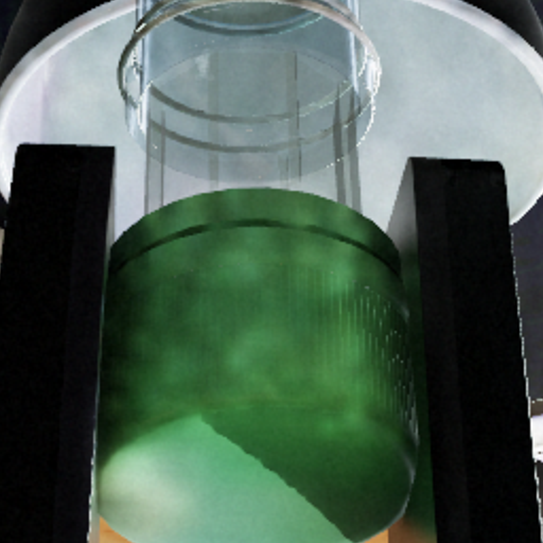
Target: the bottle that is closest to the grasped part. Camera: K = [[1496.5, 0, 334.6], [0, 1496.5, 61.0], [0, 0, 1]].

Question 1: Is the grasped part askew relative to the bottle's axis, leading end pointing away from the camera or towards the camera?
Away
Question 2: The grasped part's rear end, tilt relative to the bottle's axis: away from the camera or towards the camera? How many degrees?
Towards, 8°
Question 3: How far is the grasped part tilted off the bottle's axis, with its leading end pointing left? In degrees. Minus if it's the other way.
0
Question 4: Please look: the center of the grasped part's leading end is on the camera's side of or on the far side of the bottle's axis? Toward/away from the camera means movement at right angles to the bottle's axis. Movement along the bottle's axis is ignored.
Camera's side
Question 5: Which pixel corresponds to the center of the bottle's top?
[252, 238]
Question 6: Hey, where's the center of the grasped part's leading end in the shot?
[252, 285]
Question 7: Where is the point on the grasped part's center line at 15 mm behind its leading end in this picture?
[254, 448]
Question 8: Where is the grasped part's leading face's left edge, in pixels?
[98, 288]
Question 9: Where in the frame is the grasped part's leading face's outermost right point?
[405, 281]
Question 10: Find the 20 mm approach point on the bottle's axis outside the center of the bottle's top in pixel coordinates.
[257, 448]
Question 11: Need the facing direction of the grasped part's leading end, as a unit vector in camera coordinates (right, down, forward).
[-0.05, -0.70, 0.71]
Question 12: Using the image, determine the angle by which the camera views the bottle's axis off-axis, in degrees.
59°
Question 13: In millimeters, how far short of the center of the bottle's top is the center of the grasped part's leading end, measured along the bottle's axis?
10 mm
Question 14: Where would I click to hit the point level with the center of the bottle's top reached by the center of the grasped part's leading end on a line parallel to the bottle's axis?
[250, 182]
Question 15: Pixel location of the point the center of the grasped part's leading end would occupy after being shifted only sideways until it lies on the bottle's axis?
[254, 338]
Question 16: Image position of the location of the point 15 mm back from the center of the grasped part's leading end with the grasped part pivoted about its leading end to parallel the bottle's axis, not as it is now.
[256, 460]
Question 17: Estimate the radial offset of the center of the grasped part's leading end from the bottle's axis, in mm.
9 mm
